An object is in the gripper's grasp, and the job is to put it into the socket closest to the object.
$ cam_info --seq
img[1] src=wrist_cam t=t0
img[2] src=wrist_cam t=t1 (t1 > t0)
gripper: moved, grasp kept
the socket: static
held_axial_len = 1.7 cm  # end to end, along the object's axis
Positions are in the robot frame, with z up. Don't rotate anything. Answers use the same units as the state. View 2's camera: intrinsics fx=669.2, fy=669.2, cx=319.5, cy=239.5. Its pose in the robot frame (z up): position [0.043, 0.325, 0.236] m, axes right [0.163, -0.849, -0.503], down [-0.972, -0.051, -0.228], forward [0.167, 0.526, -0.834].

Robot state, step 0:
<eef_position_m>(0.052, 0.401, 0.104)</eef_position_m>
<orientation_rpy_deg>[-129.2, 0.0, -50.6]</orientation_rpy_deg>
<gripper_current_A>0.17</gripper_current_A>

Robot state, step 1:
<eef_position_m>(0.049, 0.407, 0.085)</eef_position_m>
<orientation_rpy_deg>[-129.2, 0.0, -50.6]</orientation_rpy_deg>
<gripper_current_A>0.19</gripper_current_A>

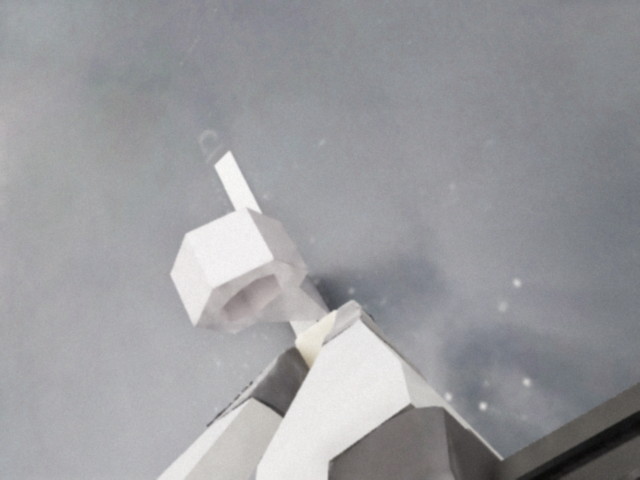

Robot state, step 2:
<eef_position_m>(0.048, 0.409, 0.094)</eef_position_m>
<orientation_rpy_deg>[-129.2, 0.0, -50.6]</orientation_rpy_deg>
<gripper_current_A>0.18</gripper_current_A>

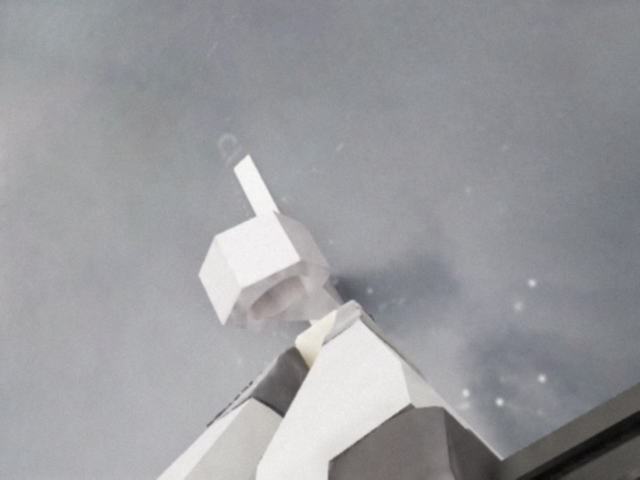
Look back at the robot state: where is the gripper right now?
(0.048, 0.409, 0.094)
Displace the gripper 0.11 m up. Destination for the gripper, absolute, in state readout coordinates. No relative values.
(0.048, 0.409, 0.204)
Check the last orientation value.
[-129.2, 0.0, -50.6]
